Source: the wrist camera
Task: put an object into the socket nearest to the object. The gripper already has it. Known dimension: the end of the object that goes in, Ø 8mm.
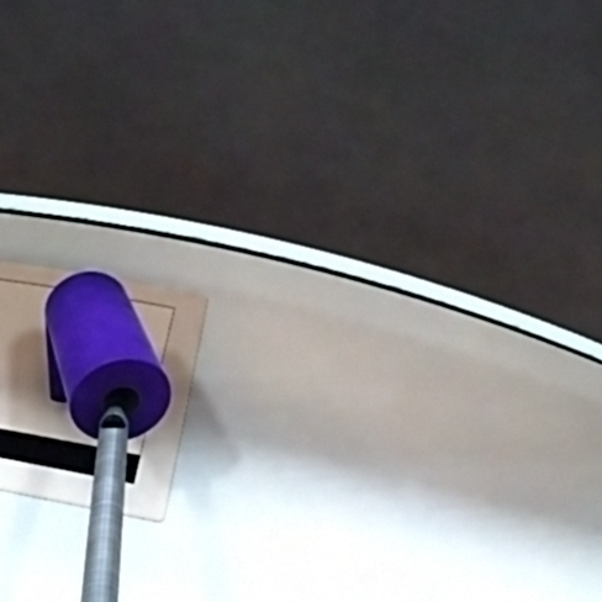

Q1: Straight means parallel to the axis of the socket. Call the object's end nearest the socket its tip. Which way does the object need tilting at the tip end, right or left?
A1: Left

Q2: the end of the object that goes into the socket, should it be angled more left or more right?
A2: left

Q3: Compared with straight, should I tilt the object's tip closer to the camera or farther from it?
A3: Closer to the camera.

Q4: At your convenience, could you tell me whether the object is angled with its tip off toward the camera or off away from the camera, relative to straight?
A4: Away

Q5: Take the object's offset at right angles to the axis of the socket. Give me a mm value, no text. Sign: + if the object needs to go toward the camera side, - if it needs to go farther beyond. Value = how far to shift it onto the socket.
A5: 1.7

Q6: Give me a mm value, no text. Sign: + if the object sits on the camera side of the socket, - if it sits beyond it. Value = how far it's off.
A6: -1.7

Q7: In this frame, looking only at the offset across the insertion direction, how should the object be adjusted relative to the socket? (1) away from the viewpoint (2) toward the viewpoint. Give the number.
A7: 2

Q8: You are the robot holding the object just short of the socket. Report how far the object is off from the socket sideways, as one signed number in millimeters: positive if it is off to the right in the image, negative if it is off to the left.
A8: -2.5 mm
